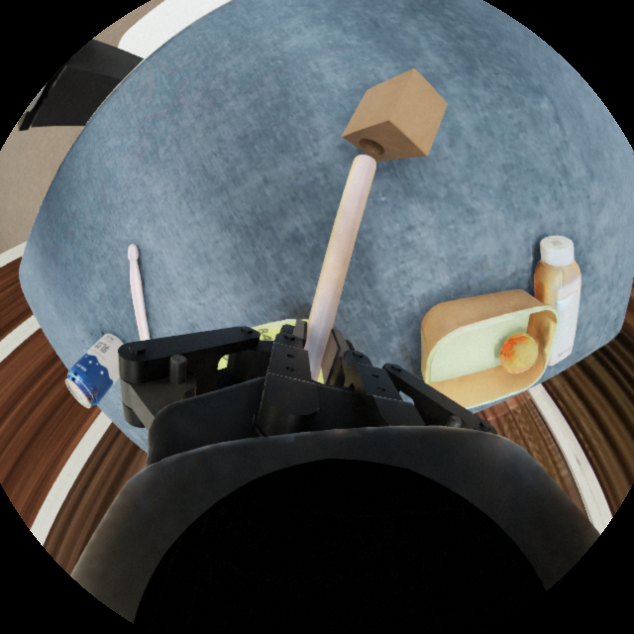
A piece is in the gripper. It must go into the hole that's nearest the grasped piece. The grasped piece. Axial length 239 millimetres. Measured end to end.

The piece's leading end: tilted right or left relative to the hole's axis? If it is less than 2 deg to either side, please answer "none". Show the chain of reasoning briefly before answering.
Leading end at (366, 158)
50 mm back along its center line: (347, 227)
If it were straight, that would be at (335, 224)
The difference has a component of 11.9 px right
At about 1.65 px/mm, that's 11.9 / 1.65 = 7.2 mm
Its rear end leans asin(7.2 / 50) = 8° that way, so its leading end points left
So: left
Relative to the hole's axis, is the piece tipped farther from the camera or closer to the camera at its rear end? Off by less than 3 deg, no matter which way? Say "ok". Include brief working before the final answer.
If it were straight, the piece would be seen about 65° from end-on
It's seen about 59° from end-on
Its rear end leans 65 - 59 = 6° closer to the camera, so its leading end points farther from the camera
So: closer
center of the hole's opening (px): (371, 146)
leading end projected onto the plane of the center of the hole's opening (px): (371, 148)
